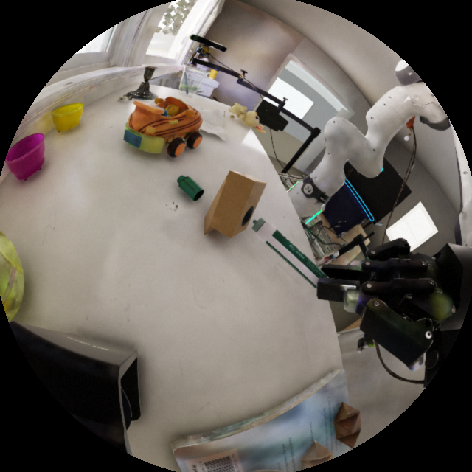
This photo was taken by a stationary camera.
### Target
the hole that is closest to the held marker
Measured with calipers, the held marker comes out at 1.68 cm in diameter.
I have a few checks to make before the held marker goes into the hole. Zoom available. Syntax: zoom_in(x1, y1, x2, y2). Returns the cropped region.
zoom_in(230, 180, 330, 280)
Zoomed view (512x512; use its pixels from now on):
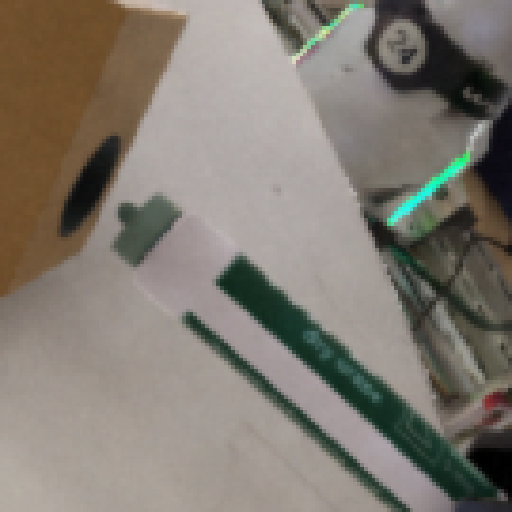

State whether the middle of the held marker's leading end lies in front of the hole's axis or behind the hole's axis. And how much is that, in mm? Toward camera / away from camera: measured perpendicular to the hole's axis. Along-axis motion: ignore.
Hard to tell from this view: probably between 1.0 mm behind and 12.0 mm behind. I'd look again from closer, or from another side.

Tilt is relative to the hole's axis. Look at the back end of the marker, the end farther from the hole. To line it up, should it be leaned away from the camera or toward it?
Toward it

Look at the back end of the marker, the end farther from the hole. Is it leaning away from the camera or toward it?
Away

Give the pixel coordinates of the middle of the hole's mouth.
(90, 187)

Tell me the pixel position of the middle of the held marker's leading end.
(118, 206)

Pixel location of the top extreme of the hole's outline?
(114, 142)

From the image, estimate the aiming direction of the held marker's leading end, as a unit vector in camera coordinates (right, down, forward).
[-0.73, -0.66, 0.16]

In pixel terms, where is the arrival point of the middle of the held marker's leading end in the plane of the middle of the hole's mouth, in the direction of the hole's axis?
(95, 193)

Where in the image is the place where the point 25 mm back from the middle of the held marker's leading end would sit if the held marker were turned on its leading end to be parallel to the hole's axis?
(243, 276)
